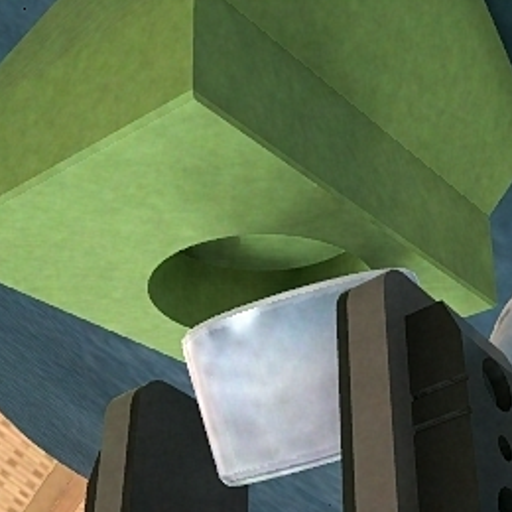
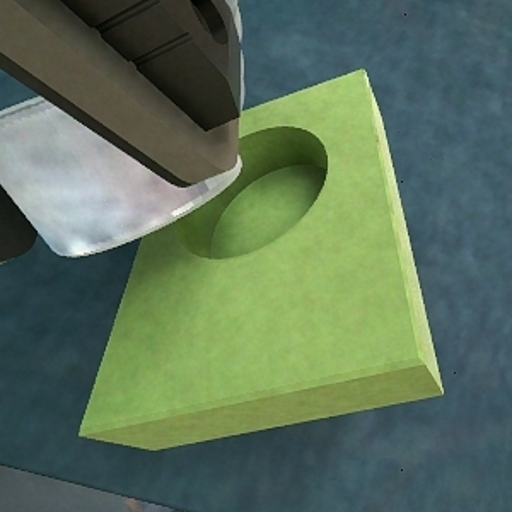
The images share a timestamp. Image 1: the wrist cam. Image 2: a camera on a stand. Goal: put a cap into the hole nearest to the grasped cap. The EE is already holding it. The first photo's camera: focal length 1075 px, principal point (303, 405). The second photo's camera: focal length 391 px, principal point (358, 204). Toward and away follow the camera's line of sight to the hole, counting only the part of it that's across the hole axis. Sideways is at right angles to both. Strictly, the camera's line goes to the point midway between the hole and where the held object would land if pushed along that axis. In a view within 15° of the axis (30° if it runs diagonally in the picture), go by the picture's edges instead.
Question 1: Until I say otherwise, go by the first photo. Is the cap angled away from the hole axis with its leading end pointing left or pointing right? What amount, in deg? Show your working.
Leading end at (296, 302)
20 mm back along its center line: (337, 444)
If it were straight, that would be at (299, 441)
The difference has a component of 39.7 px right
At about 7.56 px/mm, that's 39.7 / 7.56 = 5.3 mm
Its back end leans asin(5.3 / 20) = 15° that way, so its leading end points left
Answer: left, 15°
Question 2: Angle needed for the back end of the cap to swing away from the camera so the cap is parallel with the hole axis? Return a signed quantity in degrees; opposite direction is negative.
-20
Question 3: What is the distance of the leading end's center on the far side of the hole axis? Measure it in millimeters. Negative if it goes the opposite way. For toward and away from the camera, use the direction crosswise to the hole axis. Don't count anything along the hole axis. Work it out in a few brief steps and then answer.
The first photo: leading end at (296, 302), hole at (262, 292)
The second photo: leading end at (158, 204), hole at (249, 185)
Let g be the gap along the axis, d the offset away from the first photo's camera, and s the offset to the right in the first photo
s ≈ 4.8 mm
In the first photo it looks 1.4 mm out along the axis: 0.89 g + 0.46 d - 0.01 s = 1.4
In the second photo it looks -14.7 mm across the axis (right is positive): 0.94 d - 0.35 s = -14.7
Solving: g = 8.8 mm, d = -13.9 mm
Answer: -13.9
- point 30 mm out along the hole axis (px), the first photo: (264, 483)
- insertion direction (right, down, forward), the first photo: [-0.02, -0.93, 0.36]
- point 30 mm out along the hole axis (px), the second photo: (144, 55)
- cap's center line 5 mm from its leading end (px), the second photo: (143, 180)
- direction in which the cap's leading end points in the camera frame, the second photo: [0.32, 0.86, 0.40]
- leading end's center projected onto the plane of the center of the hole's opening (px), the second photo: (189, 231)
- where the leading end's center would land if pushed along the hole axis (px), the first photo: (295, 245)
